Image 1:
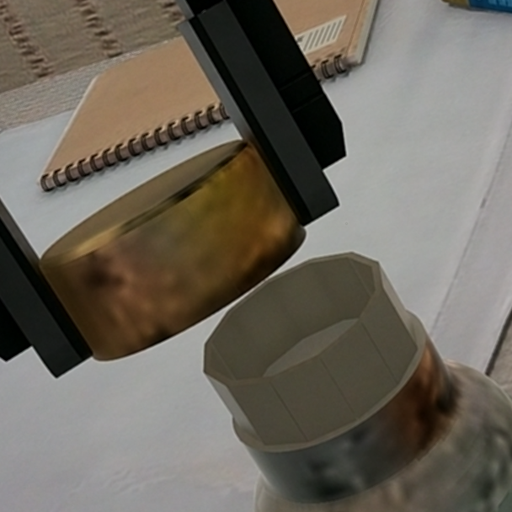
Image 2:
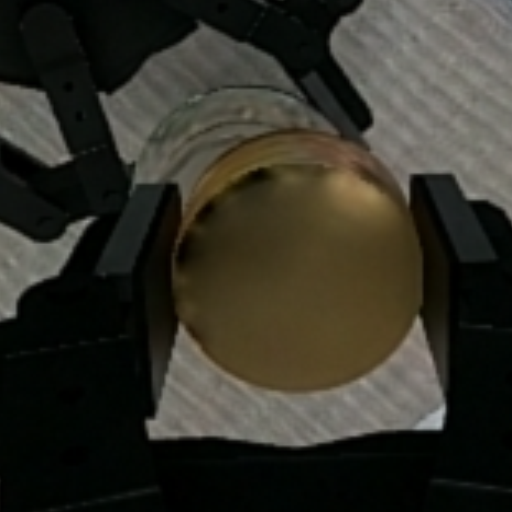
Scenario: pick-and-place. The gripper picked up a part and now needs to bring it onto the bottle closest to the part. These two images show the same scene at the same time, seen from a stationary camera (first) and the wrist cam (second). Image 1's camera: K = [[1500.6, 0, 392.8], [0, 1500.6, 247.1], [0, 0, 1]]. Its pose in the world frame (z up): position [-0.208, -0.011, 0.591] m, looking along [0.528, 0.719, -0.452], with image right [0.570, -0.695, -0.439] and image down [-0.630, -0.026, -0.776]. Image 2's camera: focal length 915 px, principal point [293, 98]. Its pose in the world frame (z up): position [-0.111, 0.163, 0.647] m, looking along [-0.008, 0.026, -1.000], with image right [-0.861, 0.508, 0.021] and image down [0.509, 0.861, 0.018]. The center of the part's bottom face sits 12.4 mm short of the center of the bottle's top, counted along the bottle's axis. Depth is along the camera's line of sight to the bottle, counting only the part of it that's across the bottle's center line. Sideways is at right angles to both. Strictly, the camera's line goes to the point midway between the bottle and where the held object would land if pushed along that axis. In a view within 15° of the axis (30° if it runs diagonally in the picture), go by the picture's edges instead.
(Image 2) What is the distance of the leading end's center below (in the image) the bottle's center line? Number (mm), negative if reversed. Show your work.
Leading end at [297, 238], bottle at [238, 225]
Gap along the axis ≈ 12.4 mm
Pushed straight on, it lands at [295, 226]
Its miss has a component of 1.1 px toward the bottom of the picture
Scale that way ≈ 5.24 px/mm
Offset = 1.1 / 5.24 = 0.2 mm
=> 0.2
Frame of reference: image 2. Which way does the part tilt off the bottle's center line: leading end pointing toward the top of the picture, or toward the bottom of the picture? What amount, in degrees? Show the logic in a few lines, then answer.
Leading end at [297, 238]
10 mm back along its center line: [297, 262]
If it were straight, that would be at [299, 248]
The difference has a component of 14.4 px toward the bottom of the picture
At about 6.0 px/mm, that's 14.4 / 6.0 = 2.4 mm
Its tail end leans asin(2.4 / 10) = 14° that way, so its leading end points toward the top of the picture
=> up, 14°
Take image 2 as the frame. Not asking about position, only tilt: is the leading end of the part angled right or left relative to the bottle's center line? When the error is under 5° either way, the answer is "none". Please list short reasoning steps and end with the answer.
Leading end at [297, 238]
10 mm back along its center line: [297, 262]
If it were straight, that would be at [299, 248]
The difference has a component of 1.4 px left
At about 6.06 px/mm, that's 1.4 / 6.06 = 0.2 mm
Its tail end leans asin(0.2 / 10) = 1° that way, so its leading end points right
=> none
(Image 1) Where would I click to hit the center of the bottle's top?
[291, 316]
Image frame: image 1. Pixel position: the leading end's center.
[200, 294]
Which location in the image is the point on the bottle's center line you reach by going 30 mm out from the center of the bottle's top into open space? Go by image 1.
[204, 175]
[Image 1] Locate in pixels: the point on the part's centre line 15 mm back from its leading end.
[153, 216]
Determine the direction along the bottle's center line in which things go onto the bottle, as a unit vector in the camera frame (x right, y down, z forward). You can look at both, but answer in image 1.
[0.44, 0.78, 0.45]
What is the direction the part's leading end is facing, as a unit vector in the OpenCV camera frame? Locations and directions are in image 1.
[0.48, 0.85, 0.22]
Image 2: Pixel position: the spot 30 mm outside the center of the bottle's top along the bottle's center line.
[231, 256]
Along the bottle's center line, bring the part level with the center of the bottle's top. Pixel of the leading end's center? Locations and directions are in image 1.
[237, 349]
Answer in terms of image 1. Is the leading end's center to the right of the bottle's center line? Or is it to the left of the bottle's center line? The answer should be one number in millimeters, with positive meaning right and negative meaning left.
-10.8
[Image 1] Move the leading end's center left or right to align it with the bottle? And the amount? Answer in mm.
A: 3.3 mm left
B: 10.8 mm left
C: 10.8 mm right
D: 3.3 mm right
C
